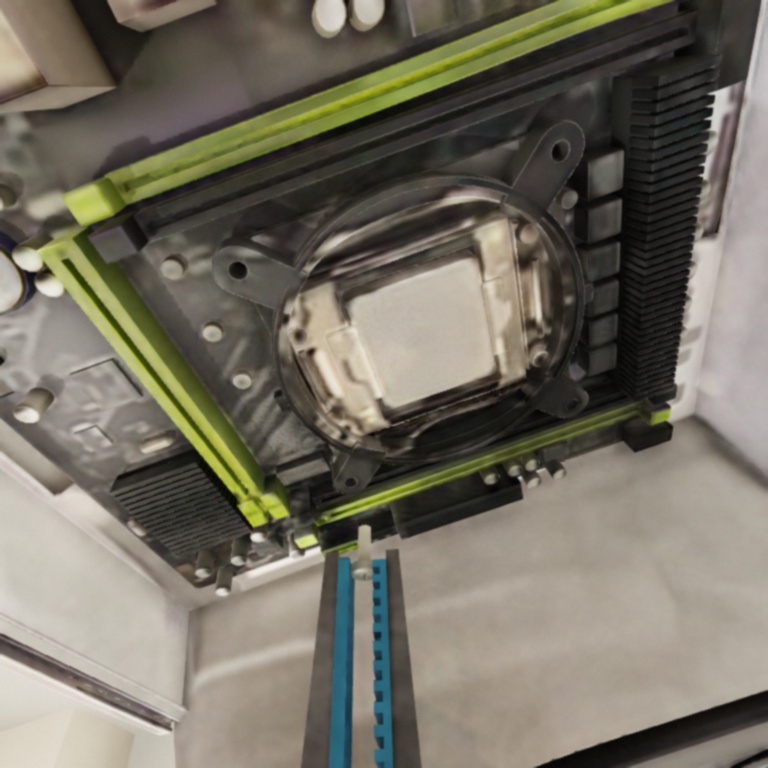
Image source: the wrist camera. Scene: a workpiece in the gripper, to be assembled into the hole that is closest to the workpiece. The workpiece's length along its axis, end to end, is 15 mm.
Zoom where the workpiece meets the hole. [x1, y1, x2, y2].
[280, 450, 420, 590]
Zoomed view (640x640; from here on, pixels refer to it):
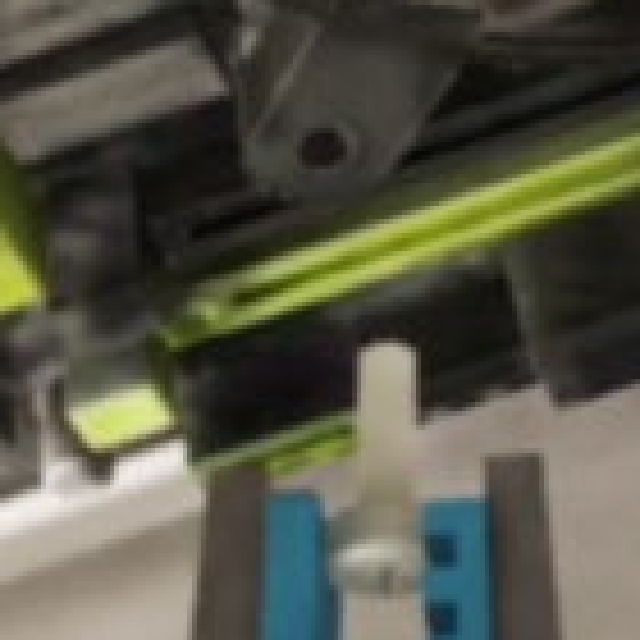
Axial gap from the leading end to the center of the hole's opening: 17.2 mm
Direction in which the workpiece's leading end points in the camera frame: [-0.03, -0.69, 0.73]

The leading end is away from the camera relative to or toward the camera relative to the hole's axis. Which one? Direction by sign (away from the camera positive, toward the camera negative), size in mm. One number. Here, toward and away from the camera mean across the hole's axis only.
1.8

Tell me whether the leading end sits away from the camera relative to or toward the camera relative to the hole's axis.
Away

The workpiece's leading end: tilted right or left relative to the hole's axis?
Right
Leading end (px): (387, 352)

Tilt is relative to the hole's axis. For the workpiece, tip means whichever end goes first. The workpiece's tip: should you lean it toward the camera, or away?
away
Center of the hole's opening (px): (324, 150)
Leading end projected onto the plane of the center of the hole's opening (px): (355, 162)
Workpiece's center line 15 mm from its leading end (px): (386, 576)
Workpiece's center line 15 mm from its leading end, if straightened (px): (421, 553)
